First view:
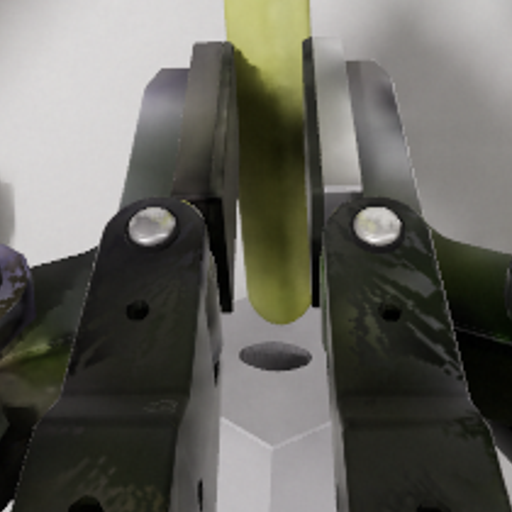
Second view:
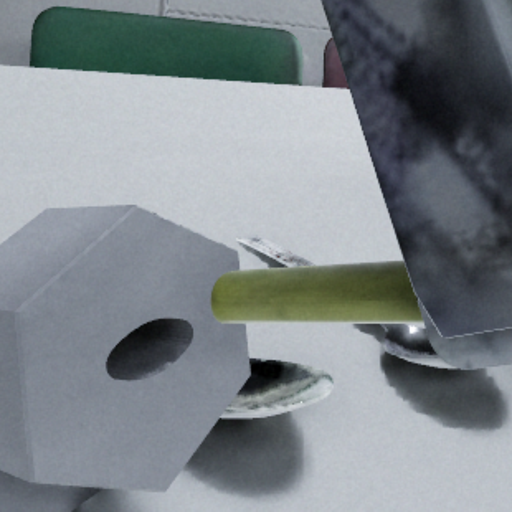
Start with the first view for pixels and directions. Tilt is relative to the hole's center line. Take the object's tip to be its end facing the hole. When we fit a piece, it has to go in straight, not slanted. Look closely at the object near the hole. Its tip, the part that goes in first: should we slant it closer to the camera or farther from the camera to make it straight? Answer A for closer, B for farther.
A

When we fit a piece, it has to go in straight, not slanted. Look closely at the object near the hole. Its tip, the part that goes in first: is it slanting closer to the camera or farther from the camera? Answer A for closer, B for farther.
B

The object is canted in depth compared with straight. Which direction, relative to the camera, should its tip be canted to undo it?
Toward the camera

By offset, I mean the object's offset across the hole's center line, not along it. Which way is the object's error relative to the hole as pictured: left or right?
Right

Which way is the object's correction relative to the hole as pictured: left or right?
Left

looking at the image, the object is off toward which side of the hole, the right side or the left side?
the right side

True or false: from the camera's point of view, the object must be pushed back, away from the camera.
True

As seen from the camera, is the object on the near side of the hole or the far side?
near

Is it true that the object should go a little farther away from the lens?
Yes

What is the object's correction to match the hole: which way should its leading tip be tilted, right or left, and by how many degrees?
Left, 4 degrees

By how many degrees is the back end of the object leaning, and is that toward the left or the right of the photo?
4°, toward the left.

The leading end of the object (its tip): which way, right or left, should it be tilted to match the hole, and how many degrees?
Left, 4°
